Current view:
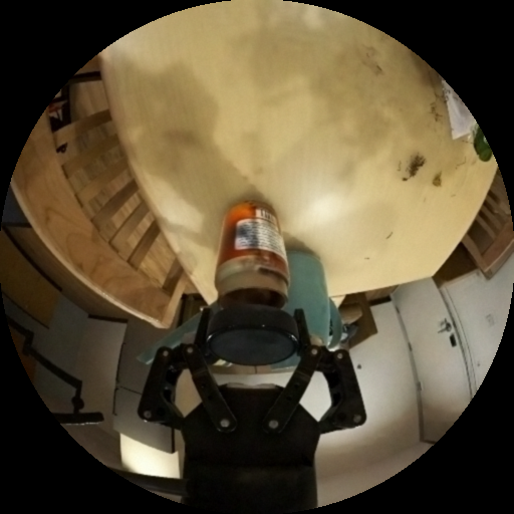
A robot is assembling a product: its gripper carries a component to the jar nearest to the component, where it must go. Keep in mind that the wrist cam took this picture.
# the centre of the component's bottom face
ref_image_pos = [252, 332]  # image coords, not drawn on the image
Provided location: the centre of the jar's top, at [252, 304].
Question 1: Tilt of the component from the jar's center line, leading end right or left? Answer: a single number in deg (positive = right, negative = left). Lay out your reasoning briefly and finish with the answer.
Leading end at [252, 332]
10 mm back along its center line: [252, 342]
If it were straight, that would be at [253, 343]
The difference has a component of 0.4 px left
At about 1.25 px/mm, that's 0.4 / 1.25 = 0.3 mm
Its rear end leans asin(0.3 / 10) = 2° that way, so its leading end points right
Final answer: +2

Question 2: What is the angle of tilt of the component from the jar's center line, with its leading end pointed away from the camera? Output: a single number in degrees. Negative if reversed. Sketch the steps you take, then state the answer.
If it were straight, the component would be seen about 73° from end-on
It's seen about 59° from end-on
Its rear end leans 73 - 59 = 14° towards the camera, so its leading end points away from the camera
Final answer: +14

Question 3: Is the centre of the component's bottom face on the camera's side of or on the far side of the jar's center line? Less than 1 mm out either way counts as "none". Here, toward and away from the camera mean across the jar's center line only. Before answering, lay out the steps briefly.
Leading end at [252, 332], jar at [252, 304]
Gap along the axis ≈ 28.0 mm
Pushed straight on, it lands at [252, 302]
Its miss has a component of 2.1 px towards the camera
Scale that way ≈ 0.47 px/mm
Offset = 2.1 / 0.47 = 4.5 mm
Final answer: Camera's side
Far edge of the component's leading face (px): [252, 350]
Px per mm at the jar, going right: 1.1
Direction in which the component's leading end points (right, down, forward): [0.00, -0.56, 0.83]
